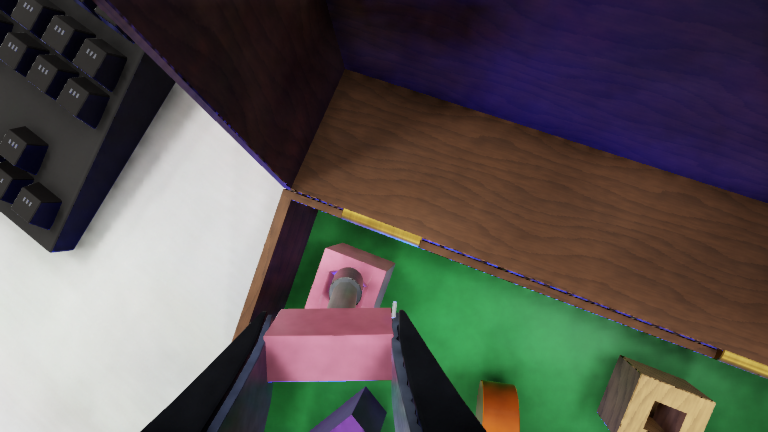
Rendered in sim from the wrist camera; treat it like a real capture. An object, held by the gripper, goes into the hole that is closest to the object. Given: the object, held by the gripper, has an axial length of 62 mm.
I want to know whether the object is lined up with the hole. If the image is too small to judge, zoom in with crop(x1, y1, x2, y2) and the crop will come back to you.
crop(300, 220, 430, 350)
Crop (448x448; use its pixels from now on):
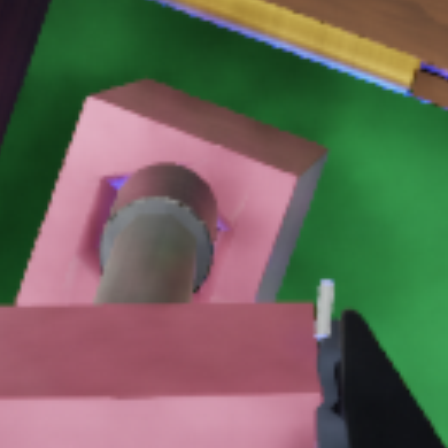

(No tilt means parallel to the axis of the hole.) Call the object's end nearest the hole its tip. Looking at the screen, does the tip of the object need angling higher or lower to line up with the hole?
Lower

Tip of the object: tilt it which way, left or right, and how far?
10° to the right

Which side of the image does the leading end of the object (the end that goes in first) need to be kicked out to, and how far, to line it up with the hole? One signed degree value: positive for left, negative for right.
-10°

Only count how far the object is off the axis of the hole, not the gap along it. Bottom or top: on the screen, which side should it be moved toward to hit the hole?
bottom

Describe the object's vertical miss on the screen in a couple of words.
Too far up
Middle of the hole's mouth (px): (153, 242)
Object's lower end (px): (165, 212)
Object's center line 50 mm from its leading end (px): (118, 403)
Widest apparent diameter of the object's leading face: 105 px
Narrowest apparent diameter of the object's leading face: 101 px
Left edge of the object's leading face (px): (113, 214)
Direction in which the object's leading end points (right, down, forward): [-0.01, -0.13, 0.99]
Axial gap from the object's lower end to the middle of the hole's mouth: 6.0 mm
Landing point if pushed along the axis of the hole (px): (179, 204)
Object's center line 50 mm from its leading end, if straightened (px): (1, 323)
